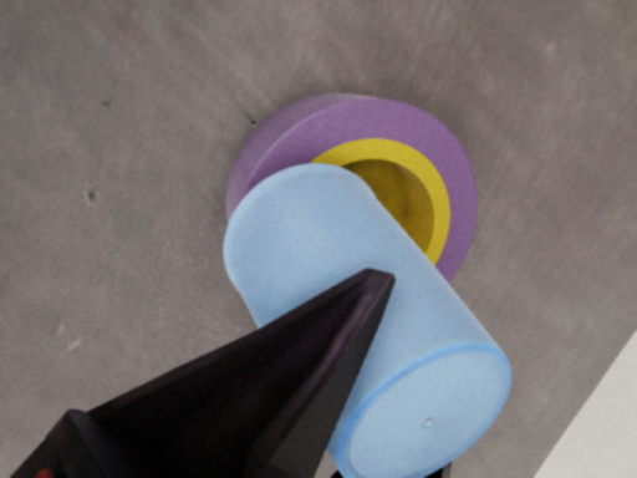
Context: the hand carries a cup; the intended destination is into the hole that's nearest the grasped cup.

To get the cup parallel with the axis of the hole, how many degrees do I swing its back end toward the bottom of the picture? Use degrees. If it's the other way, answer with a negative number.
-5
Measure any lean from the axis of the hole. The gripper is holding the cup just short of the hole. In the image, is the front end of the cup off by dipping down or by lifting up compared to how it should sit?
up
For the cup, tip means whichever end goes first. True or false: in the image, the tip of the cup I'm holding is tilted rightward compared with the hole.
False
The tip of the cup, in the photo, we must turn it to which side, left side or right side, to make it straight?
right
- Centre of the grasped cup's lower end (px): [307, 243]
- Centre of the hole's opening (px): [364, 236]
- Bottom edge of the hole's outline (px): [361, 301]
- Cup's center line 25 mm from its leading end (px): [324, 269]
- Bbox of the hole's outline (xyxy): [289, 158, 434, 302]
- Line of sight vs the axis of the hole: 32°
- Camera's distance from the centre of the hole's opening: 21.2 cm
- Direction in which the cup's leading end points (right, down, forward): [-0.34, -0.46, 0.82]
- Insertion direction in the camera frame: [-0.27, -0.38, 0.88]
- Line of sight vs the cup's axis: 34°
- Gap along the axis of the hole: 6.7 mm
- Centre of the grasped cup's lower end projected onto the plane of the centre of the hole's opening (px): [304, 238]
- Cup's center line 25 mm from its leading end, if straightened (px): [320, 265]
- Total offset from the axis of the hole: 34.2 mm
